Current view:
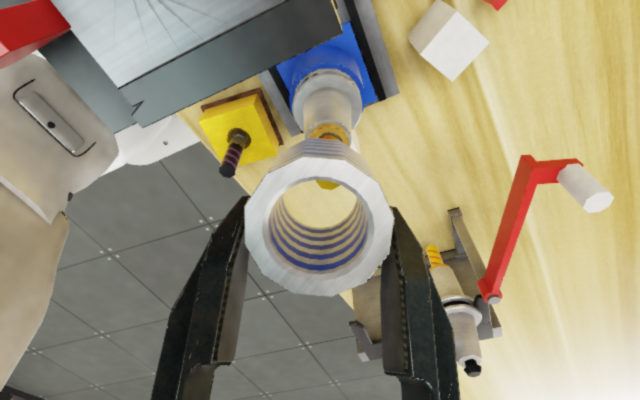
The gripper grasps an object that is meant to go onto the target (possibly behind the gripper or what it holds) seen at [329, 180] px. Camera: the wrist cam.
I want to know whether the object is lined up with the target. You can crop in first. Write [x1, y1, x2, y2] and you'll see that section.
[210, 110, 400, 300]
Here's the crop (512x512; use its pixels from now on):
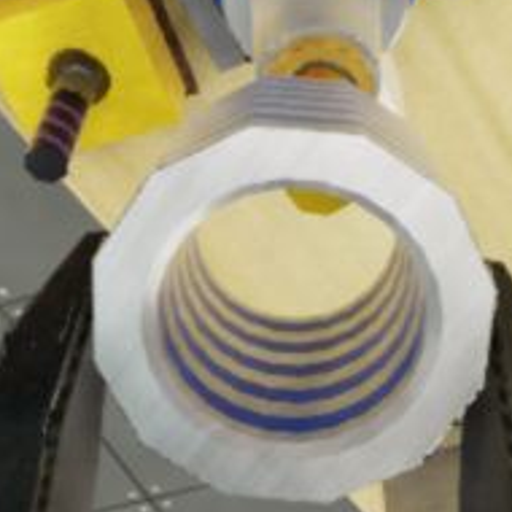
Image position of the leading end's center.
[296, 221]
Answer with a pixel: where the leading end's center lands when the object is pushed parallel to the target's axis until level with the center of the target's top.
[296, 187]
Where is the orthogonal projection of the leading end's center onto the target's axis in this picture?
[322, 222]
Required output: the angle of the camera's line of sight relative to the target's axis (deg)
35°
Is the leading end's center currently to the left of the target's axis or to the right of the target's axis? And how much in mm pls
left, 4.2 mm
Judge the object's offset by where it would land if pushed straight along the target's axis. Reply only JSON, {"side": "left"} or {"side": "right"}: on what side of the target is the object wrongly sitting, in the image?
{"side": "left"}
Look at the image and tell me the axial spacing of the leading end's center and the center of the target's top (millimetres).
9.4 mm
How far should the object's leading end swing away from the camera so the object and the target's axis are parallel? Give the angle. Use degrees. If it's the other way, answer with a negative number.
-21
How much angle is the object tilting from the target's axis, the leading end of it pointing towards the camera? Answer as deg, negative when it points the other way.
-21
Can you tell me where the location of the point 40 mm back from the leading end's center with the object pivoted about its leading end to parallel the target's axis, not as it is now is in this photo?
[295, 412]
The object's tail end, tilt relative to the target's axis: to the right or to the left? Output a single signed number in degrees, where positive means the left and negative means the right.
0
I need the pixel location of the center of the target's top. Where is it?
[321, 188]
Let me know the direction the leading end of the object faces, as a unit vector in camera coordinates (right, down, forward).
[0.01, -0.30, 0.96]
